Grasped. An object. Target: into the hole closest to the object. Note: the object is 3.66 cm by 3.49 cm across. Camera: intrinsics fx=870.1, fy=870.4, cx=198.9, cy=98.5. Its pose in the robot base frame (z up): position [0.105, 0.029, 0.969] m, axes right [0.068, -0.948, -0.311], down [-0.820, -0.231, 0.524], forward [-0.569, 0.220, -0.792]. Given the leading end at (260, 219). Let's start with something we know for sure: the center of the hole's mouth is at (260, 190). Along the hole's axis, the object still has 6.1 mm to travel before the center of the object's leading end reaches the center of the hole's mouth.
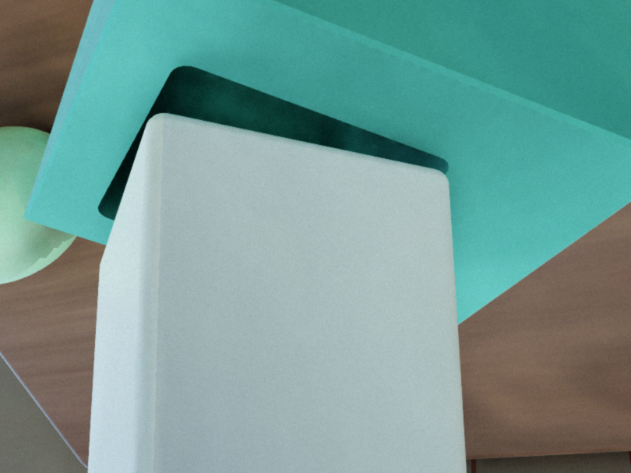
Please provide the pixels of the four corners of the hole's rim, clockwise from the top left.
(177, 60), (456, 163), (324, 288), (93, 213)
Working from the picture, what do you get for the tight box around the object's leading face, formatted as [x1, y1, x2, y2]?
[98, 103, 453, 307]
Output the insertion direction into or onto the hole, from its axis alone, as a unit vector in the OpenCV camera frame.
[0.13, -0.73, 0.67]
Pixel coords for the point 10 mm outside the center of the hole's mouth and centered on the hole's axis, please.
(254, 253)
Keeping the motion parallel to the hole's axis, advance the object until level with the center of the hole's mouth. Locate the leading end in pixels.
(264, 181)
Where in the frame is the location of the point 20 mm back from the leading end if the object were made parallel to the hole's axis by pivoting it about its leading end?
(246, 364)
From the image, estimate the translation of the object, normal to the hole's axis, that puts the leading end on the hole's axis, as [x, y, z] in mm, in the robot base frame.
[-2.0, 0.4, -0.4]
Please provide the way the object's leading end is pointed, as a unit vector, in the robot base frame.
[0.22, 0.27, -0.94]
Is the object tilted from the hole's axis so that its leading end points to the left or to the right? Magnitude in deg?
Left, 5°
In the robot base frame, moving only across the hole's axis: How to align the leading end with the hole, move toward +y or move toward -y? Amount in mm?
0 mm
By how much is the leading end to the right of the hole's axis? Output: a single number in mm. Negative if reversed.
0
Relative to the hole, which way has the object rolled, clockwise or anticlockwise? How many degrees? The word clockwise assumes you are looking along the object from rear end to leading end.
Anticlockwise, 7°
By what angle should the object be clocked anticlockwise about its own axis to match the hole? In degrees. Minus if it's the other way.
-7
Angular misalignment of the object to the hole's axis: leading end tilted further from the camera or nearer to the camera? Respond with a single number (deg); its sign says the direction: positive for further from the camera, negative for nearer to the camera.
0
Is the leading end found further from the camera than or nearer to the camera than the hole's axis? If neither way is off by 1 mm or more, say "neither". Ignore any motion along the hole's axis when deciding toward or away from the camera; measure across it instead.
Nearer
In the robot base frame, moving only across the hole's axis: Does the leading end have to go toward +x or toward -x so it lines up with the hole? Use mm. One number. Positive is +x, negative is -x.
-2
